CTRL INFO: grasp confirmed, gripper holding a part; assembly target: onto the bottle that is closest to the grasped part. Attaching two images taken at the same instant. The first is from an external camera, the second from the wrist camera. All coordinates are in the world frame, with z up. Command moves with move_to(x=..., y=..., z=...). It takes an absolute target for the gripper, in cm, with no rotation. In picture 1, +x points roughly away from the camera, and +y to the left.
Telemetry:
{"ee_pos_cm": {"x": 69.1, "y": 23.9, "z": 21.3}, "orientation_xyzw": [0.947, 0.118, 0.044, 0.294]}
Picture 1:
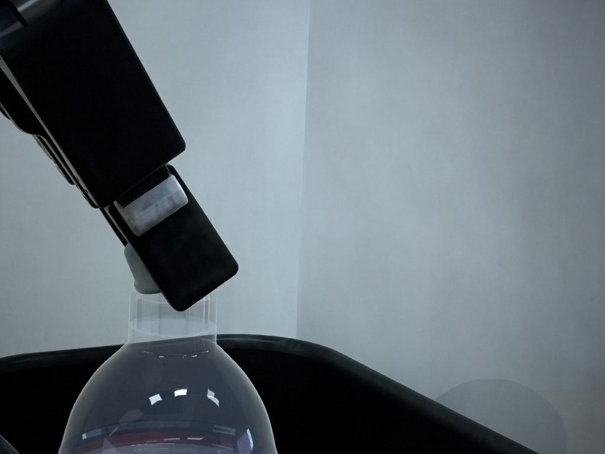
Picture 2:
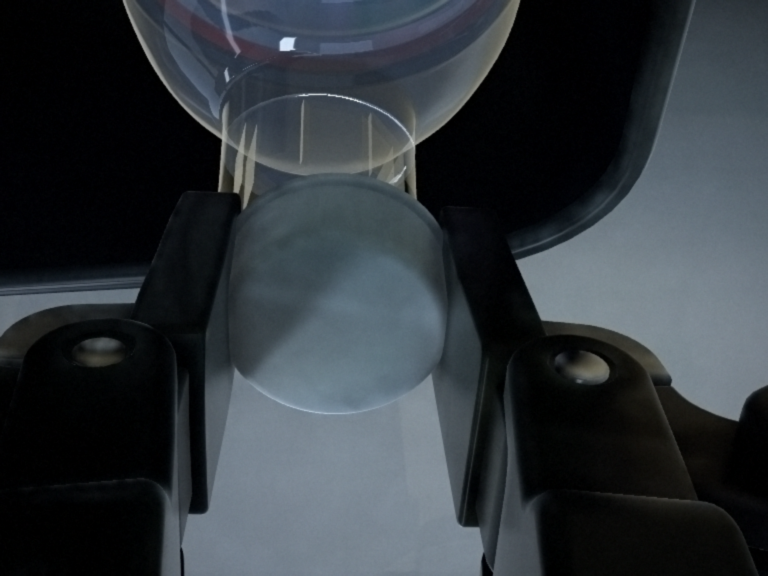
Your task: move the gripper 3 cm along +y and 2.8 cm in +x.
move_to(x=71.9, y=26.9, z=21.3)

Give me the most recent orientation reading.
[0.947, 0.118, 0.044, 0.294]
